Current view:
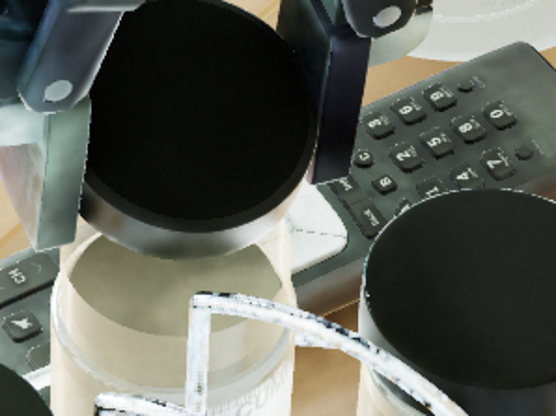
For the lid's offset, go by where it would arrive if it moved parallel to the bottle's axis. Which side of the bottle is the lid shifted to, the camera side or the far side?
The far side, 12 mm.

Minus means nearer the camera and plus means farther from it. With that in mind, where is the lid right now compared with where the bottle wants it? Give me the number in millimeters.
+12 mm

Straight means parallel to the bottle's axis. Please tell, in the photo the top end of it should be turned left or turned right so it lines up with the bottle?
left

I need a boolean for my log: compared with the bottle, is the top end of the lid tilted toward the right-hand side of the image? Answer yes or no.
yes

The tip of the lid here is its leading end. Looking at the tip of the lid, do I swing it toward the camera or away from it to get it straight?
Toward

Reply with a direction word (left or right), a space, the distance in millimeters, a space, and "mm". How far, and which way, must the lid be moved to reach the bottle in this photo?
right 1 mm

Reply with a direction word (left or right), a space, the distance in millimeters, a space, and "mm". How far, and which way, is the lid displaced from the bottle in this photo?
left 1 mm
